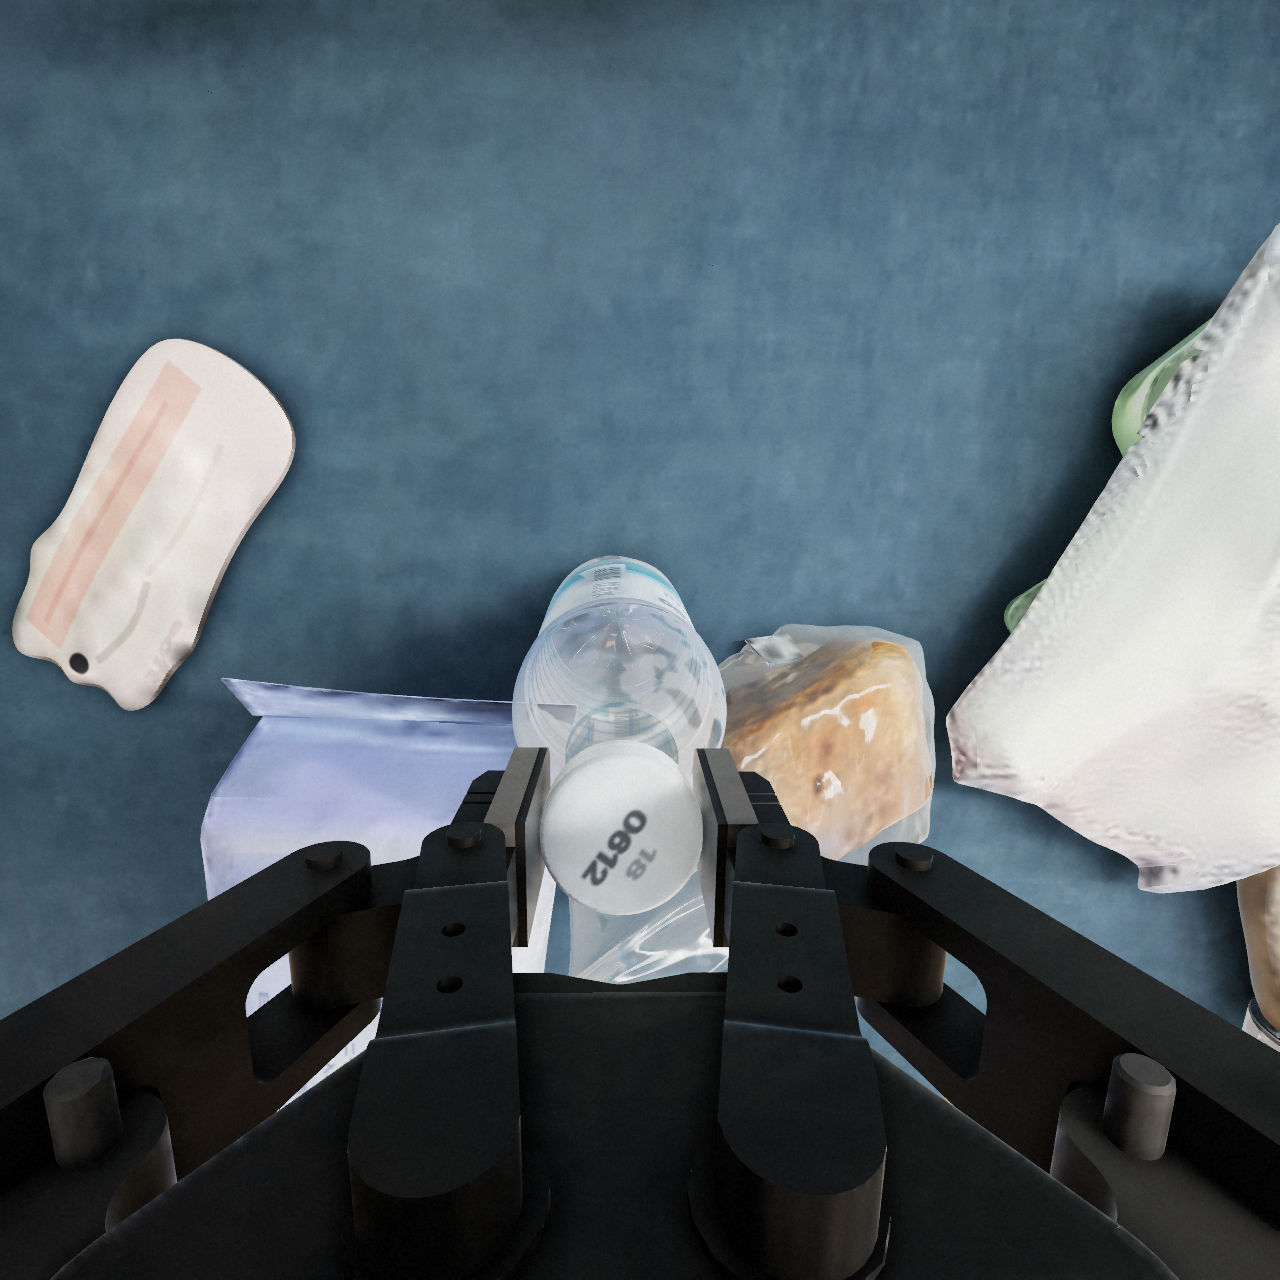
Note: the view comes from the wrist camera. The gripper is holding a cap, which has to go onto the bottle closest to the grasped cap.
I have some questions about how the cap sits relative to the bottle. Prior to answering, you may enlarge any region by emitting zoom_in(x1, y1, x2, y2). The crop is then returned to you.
zoom_in(480, 740, 710, 970)
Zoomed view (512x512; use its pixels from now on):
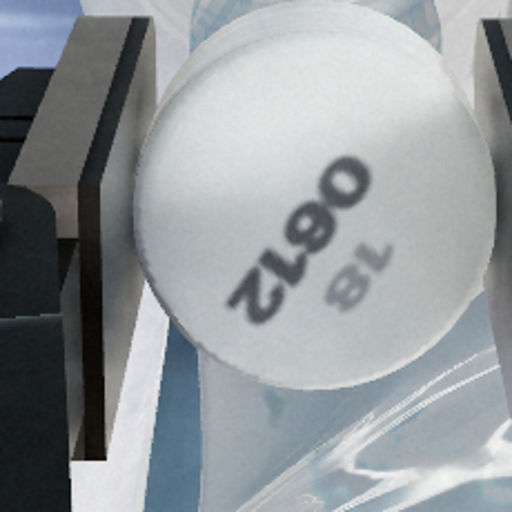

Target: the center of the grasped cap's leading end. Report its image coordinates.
[314, 161]

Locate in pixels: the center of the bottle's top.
[317, 100]

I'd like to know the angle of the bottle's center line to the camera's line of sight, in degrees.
25.2 deg

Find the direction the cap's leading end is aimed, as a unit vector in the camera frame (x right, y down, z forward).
[-0.03, -0.05, 1.00]

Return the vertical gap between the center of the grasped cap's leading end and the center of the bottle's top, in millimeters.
6 mm

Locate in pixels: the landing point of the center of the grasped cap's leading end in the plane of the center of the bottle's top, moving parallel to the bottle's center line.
[313, 133]

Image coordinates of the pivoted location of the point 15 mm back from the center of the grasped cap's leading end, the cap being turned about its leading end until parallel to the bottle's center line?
[317, 245]

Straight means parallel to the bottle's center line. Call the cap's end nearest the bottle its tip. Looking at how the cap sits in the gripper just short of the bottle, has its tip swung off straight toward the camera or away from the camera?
Its tip has swung 11.6° away from the camera.

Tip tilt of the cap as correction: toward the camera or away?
As correction, the tip should be tilted 11.6° toward the camera.

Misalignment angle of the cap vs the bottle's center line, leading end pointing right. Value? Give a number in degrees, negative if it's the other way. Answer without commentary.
0.4

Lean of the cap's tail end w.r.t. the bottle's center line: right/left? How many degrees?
left, 0.4 deg

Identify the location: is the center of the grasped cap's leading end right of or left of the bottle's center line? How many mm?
left, 1 mm

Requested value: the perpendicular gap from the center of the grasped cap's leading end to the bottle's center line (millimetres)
3 mm
